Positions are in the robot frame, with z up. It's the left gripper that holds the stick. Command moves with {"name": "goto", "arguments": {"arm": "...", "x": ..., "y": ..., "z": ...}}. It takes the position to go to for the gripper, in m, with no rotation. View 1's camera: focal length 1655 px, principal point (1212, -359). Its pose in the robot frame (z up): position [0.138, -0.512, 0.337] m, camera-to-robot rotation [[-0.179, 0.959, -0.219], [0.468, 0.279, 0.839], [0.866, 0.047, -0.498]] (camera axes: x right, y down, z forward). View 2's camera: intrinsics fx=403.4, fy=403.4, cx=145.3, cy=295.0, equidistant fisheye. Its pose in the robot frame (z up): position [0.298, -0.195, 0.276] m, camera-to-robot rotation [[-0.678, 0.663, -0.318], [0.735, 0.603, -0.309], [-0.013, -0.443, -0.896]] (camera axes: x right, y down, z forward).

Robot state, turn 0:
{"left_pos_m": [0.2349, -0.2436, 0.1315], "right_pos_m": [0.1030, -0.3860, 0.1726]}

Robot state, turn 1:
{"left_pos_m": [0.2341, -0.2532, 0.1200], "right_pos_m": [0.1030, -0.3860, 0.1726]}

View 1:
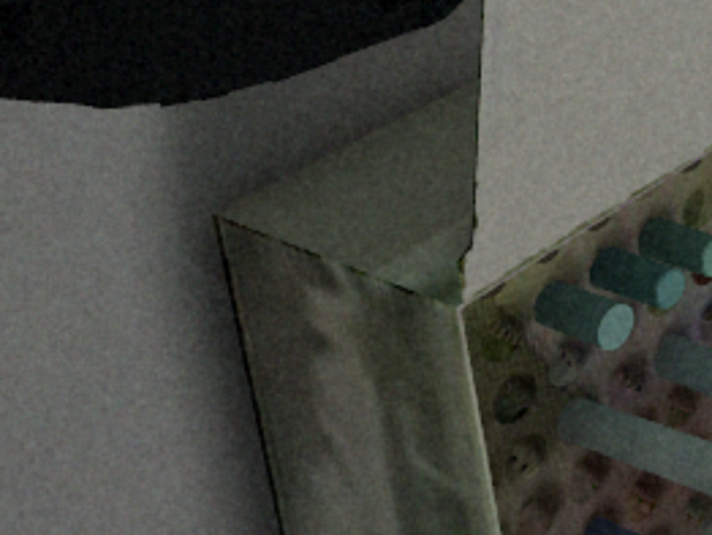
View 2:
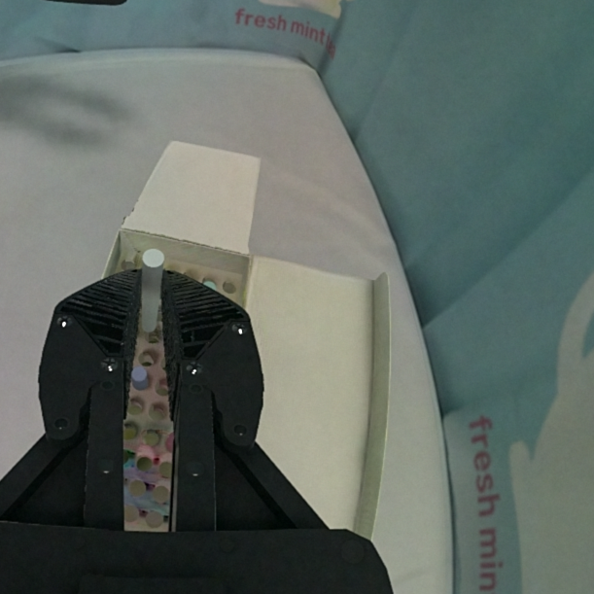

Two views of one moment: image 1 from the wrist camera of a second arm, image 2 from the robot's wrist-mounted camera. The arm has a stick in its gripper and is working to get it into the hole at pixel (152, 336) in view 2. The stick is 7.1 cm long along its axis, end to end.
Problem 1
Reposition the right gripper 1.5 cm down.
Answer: {"name": "goto", "arguments": {"arm": "right", "x": 0.1030, "y": -0.3860, "z": 0.1576}}
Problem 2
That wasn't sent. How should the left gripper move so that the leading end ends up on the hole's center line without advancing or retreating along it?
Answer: {"name": "goto", "arguments": {"arm": "left", "x": 0.2363, "y": -0.2485, "z": 0.1200}}
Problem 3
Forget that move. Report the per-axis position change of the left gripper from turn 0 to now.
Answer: [-0.0008, -0.0096, -0.0115]
